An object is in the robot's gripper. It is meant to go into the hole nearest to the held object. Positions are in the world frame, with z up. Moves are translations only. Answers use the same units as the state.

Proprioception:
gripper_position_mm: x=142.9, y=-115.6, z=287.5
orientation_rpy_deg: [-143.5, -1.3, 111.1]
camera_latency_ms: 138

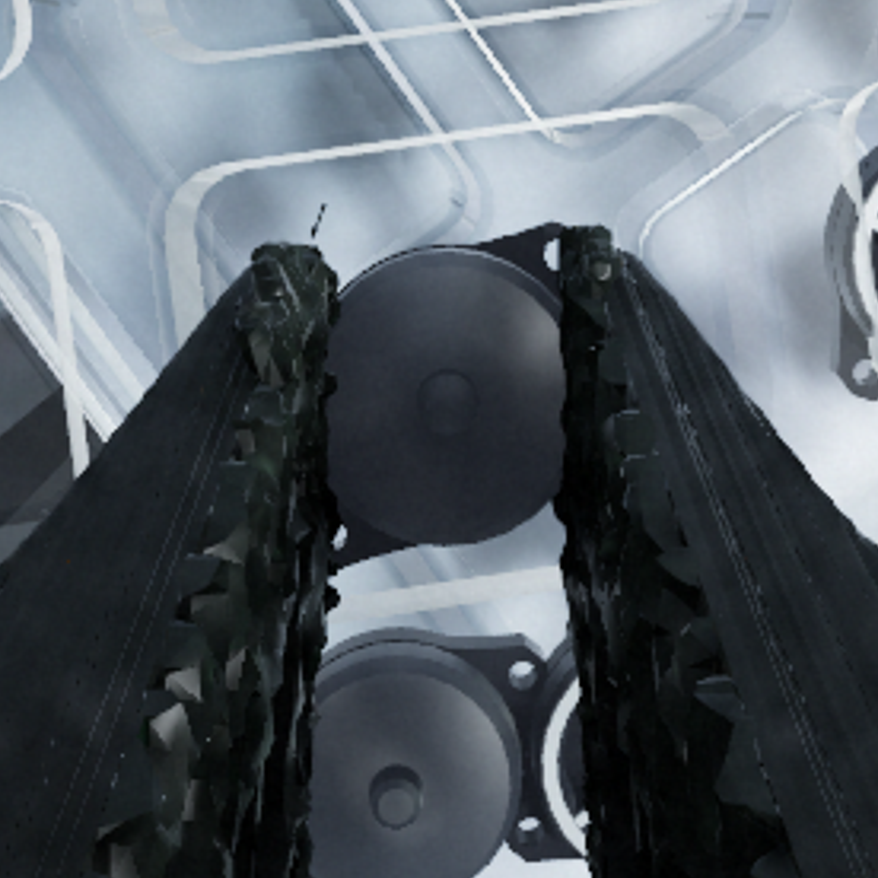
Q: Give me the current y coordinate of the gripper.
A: -115.6 mm
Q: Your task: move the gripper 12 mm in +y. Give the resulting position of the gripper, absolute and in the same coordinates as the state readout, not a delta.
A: x=142.9, y=-103.6, z=287.5
